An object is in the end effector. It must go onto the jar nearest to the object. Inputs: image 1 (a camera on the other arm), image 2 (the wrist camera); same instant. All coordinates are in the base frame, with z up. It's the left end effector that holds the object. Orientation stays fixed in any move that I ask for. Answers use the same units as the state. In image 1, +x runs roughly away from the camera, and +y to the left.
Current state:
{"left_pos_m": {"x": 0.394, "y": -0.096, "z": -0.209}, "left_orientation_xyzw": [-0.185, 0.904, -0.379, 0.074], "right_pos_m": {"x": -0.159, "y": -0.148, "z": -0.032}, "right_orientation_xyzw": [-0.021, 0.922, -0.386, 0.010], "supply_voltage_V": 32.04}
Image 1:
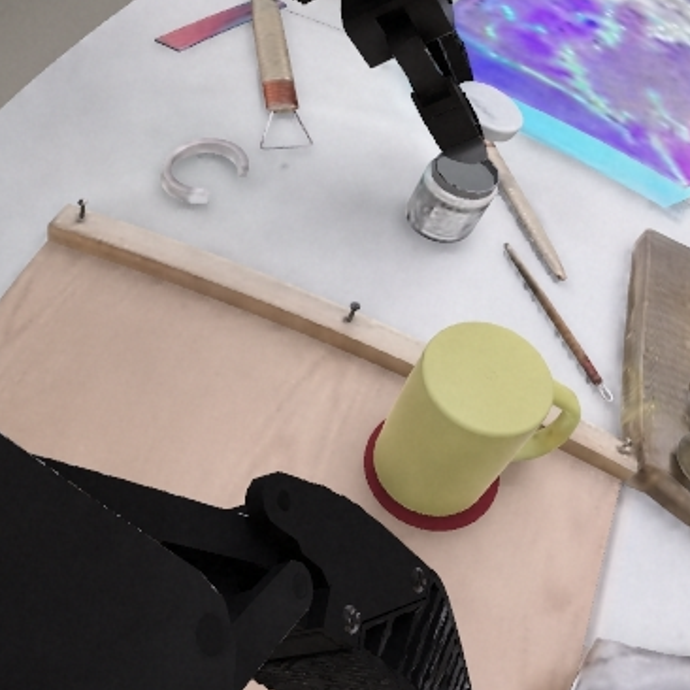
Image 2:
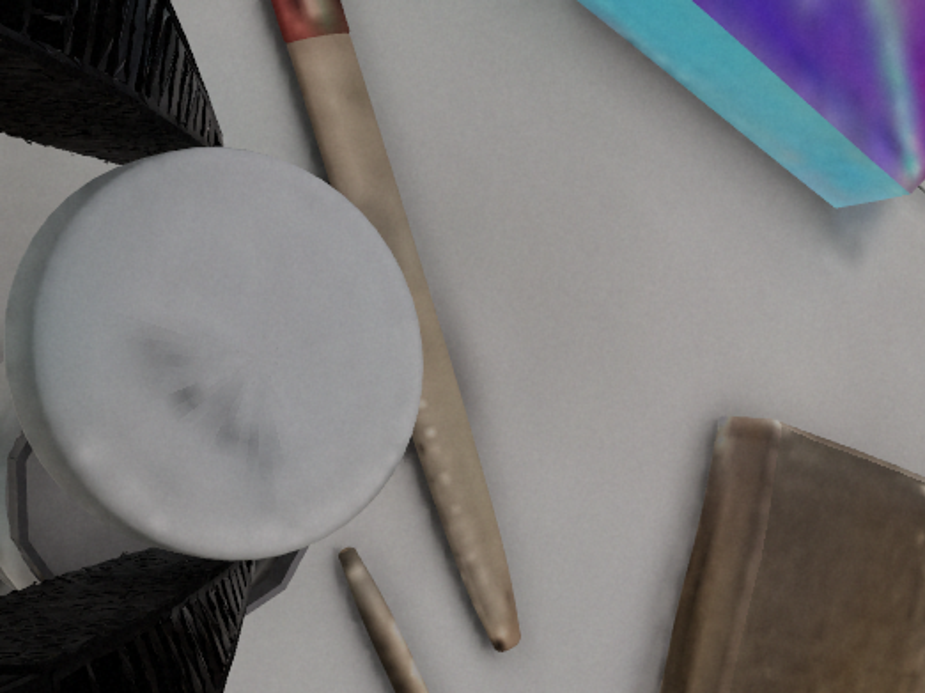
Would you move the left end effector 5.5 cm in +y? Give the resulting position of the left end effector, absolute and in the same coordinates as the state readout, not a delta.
{"x": 0.394, "y": -0.041, "z": -0.209}
